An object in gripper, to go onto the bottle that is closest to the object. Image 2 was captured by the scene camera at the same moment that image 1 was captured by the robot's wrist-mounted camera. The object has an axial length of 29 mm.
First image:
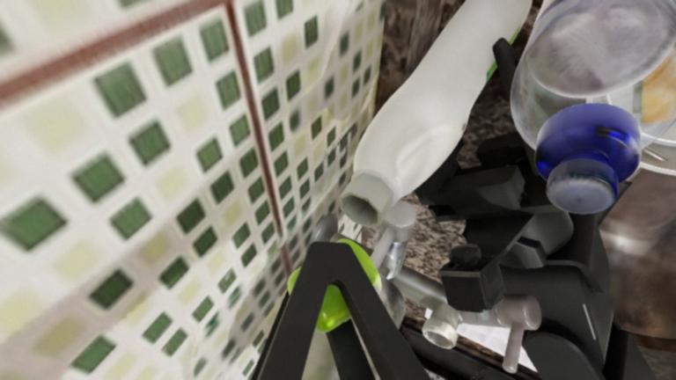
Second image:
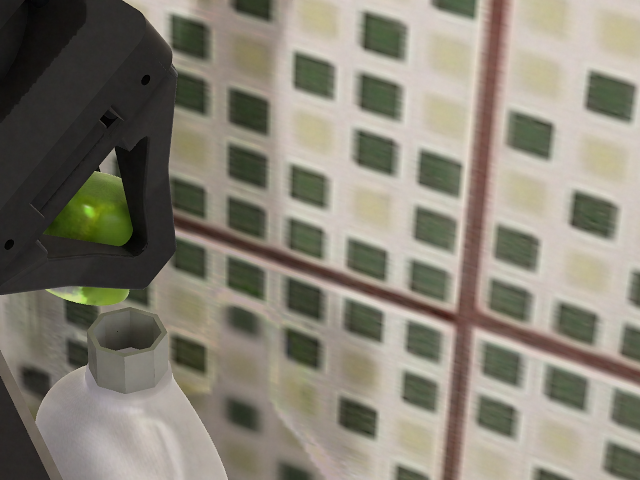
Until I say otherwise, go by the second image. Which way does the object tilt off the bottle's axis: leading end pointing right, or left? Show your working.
Leading end at [78, 282]
20 mm back along its center line: [98, 213]
If it were straight, that would be at [75, 219]
The difference has a component of 23.9 px right
At about 3.98 px/mm, that's 23.9 / 3.98 = 6.0 mm
Its tail end leans asin(6.0 / 20) = 17° that way, so its leading end points left
Answer: Left
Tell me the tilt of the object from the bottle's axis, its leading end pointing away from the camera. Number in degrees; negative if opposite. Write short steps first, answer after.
If it were straight, the object would be seen about 53° from end-on
It's seen about 67° from end-on
Its tail end leans 67 - 53 = 14° farther from the camera, so its leading end points closer to the camera
Answer: -14
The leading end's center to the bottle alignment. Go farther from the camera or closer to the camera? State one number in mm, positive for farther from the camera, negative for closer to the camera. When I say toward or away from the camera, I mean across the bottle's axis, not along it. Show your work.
The second image: leading end at [78, 282], bottle at [127, 331]
The first image: leading end at [358, 266], bottle at [359, 210]
Let g be the gap along the axis, d the offset away from the second image's camera, and s the offset to the right in the second image
s ≈ -12.3 mm
In the second image it looks 12.9 mm out along the axis: 0.78 g + 0.63 d + 0.01 s = 12.9
In the first image it looks 12.0 mm across the axis (right is positive): -0.63 d - 0.78 s = 12.0
Solving: g = 19.8 mm, d = -3.8 mm
Answer: 3.8
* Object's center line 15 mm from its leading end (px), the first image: [329, 287]
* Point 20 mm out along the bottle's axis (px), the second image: [125, 271]
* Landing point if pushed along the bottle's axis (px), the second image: [80, 342]
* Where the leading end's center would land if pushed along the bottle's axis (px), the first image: [379, 231]
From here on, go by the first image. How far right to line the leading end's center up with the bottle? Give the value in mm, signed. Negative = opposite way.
-11.8
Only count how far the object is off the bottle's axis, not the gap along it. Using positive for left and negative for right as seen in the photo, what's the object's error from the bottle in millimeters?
-11.8 mm
